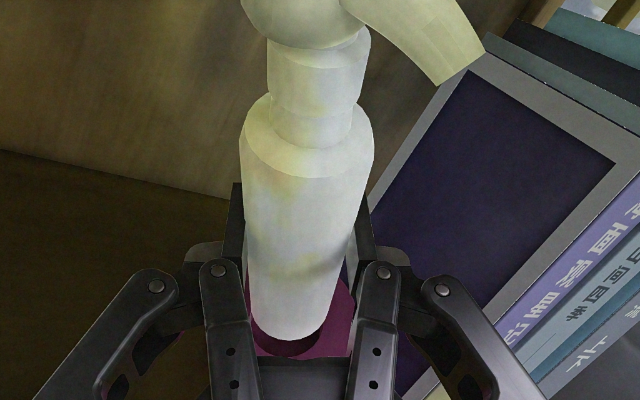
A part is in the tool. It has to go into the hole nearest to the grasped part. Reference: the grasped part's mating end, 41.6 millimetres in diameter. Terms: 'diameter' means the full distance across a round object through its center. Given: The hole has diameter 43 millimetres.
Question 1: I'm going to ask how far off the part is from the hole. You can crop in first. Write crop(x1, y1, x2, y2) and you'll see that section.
crop(150, 90, 460, 400)
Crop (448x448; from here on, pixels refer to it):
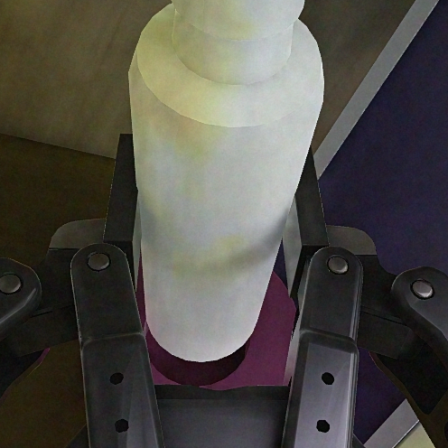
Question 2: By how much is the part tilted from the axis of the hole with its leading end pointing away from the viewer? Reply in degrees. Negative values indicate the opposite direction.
-0.7
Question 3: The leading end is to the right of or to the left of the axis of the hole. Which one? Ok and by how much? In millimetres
right, 0.2 mm
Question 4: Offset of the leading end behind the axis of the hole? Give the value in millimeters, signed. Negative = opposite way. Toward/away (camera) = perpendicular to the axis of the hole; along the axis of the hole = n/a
0.8
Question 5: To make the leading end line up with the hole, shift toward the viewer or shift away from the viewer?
toward
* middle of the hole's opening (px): [197, 331]
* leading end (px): [202, 306]
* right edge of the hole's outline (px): [251, 340]
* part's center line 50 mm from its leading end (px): [210, 242]
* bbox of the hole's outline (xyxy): [143, 282, 251, 386]
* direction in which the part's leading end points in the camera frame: [-0.10, 0.58, 0.81]
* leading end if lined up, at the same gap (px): [201, 308]
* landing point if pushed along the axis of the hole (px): [198, 330]
